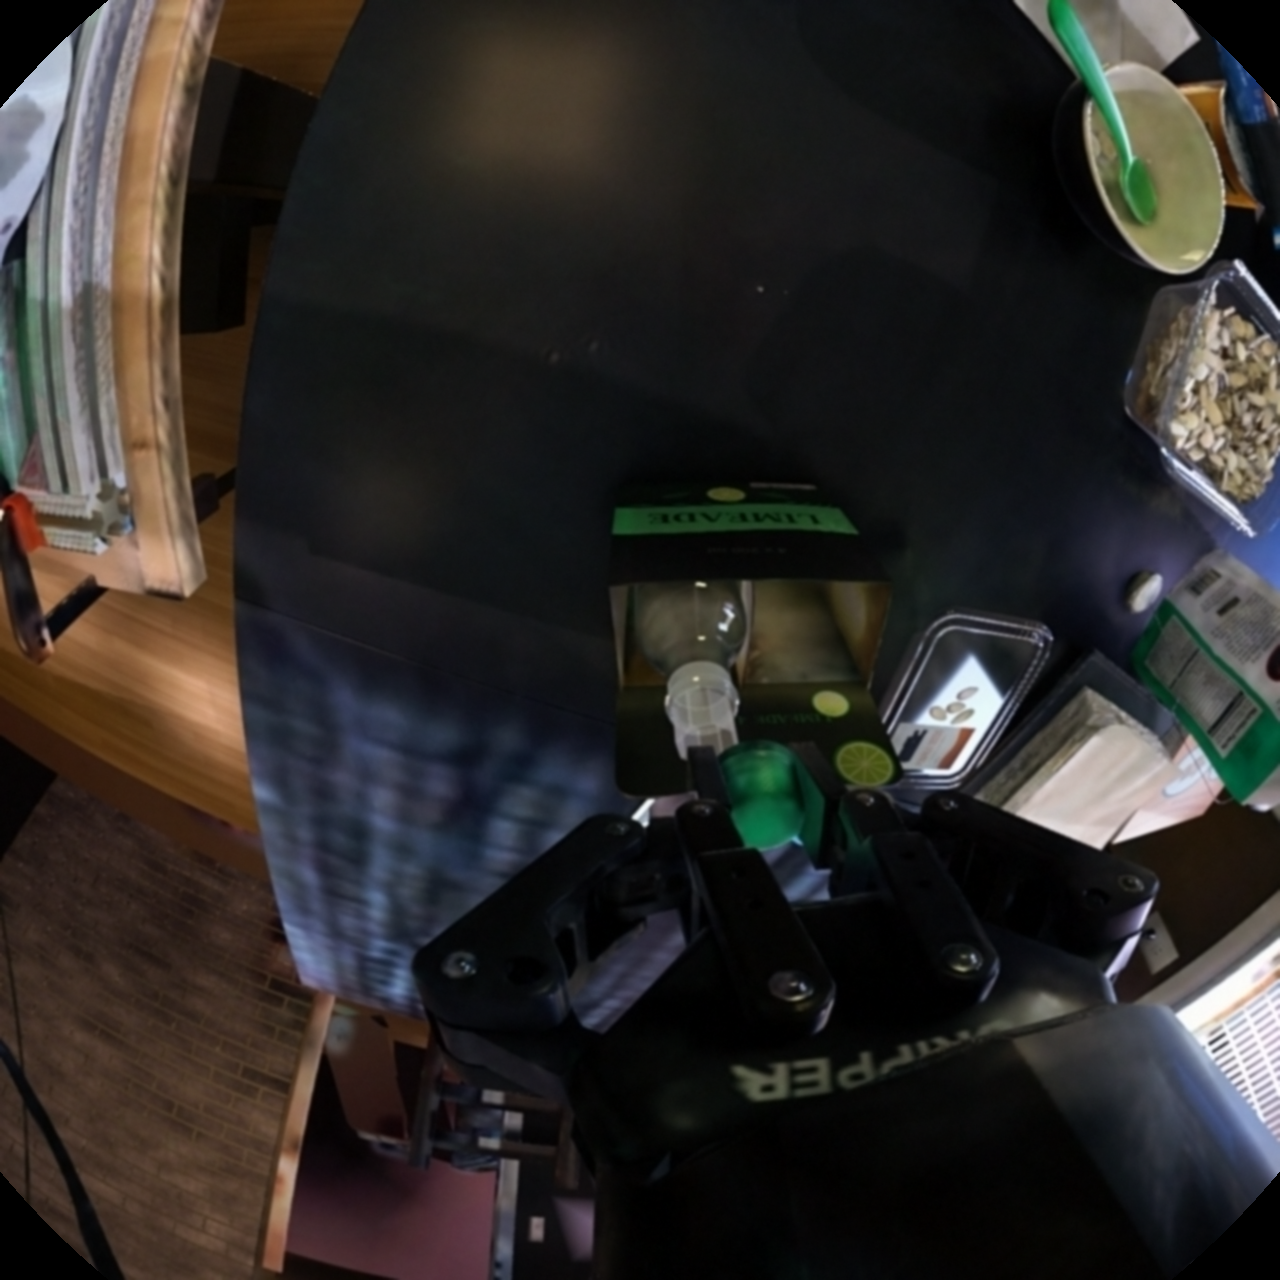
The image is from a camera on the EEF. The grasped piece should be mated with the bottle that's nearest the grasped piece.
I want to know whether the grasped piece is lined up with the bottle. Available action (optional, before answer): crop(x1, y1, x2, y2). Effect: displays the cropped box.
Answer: crop(610, 610, 860, 860)
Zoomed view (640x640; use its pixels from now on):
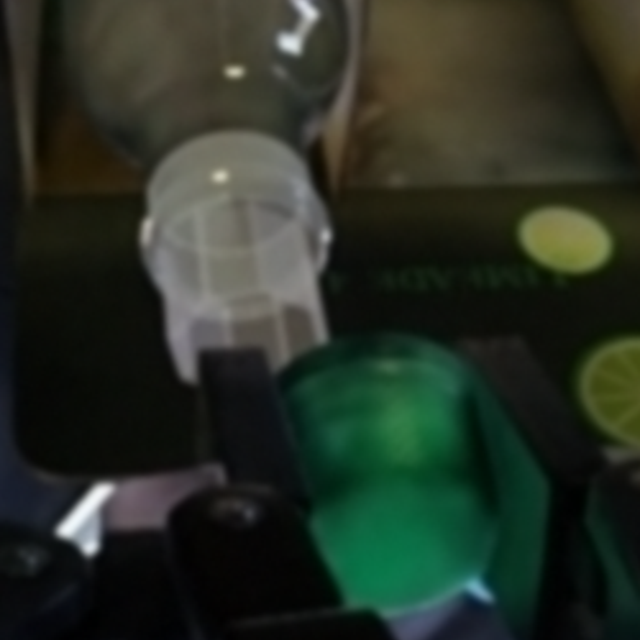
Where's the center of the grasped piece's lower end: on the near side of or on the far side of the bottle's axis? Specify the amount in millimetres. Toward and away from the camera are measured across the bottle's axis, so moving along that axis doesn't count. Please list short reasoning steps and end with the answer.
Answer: Leading end at (363, 409), bottle at (250, 343)
Gap along the axis ≈ 20.3 mm
Pushed straight on, it lands at (338, 287)
Its miss has a component of 40.2 px to the near side
Scale that way ≈ 5.54 px/mm
Offset = 40.2 / 5.54 = 7.3 mm
Answer: Near side, 7.3 mm
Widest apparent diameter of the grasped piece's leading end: 221 px
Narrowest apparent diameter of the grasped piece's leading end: 144 px
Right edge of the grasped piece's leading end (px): (472, 390)
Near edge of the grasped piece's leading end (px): (353, 333)
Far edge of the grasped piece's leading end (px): (371, 477)
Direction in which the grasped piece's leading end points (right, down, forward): [0.00, -0.57, 0.82]
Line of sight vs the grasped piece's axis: 49°
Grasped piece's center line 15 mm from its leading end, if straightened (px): (383, 513)
